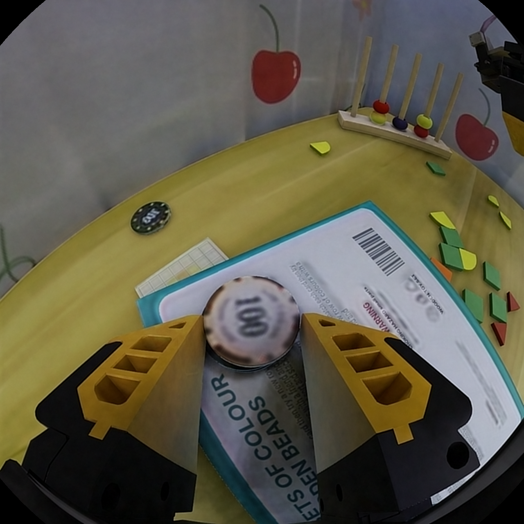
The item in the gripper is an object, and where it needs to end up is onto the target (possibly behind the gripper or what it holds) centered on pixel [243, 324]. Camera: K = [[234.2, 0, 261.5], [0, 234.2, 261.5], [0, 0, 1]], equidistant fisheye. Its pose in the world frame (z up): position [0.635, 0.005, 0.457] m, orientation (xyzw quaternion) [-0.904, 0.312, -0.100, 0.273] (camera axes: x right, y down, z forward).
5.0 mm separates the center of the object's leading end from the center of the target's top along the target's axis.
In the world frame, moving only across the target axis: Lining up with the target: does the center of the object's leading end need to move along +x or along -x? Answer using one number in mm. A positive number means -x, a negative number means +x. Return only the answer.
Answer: 2.9
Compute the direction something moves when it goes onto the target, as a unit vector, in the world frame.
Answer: [0.00, 0.00, -1.00]
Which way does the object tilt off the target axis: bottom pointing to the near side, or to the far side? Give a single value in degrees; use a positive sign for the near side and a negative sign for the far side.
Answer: 1
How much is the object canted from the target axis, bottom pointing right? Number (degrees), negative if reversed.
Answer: 1
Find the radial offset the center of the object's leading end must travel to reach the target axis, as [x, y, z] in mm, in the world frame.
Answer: [-2.9, 1.9, 0.0]
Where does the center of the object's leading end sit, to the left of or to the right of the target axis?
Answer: right
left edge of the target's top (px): [198, 329]
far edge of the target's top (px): [238, 284]
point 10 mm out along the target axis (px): [242, 316]
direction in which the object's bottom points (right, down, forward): [0.01, 0.56, 0.83]
